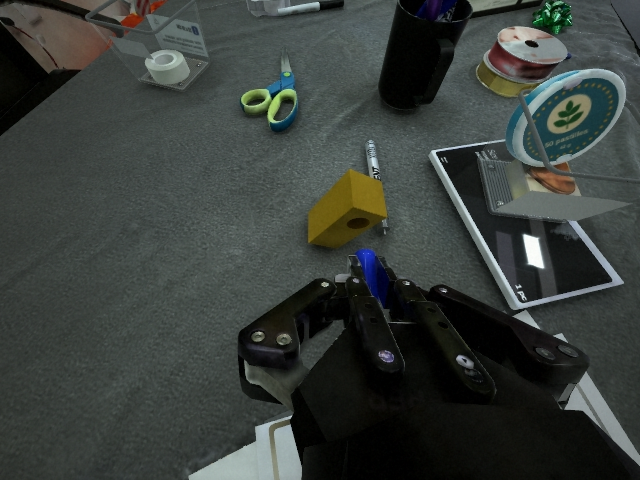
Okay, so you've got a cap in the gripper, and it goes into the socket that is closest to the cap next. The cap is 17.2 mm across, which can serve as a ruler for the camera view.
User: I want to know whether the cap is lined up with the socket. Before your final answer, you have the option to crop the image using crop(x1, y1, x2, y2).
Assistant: crop(300, 200, 420, 320)
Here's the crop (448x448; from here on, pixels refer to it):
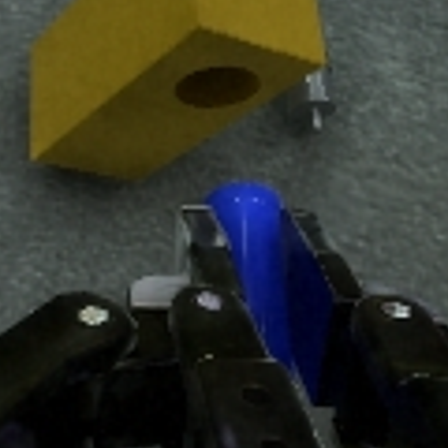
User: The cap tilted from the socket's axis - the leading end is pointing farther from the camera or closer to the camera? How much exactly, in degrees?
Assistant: Farther, 10°
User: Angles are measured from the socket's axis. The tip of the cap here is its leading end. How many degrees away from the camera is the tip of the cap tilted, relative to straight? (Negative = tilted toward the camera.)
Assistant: 10°
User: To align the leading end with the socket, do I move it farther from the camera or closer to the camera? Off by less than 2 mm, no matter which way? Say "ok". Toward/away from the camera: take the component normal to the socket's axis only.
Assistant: Closer
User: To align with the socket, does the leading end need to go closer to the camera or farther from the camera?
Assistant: Closer
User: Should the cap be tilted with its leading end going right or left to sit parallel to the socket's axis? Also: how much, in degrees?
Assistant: Left, 2°
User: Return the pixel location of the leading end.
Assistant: (241, 201)
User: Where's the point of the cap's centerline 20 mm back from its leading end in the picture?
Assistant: (247, 285)
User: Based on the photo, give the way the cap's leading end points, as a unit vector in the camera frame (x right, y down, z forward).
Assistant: [0.05, -0.83, 0.55]
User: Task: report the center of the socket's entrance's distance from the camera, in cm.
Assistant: 18.8 cm
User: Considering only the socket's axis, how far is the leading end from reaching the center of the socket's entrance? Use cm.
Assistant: 2.47 cm
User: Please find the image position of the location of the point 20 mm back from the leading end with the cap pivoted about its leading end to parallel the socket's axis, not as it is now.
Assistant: (251, 290)
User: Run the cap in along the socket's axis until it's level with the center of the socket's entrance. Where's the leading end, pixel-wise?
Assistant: (230, 101)
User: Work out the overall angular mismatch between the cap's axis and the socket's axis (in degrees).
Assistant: 10°
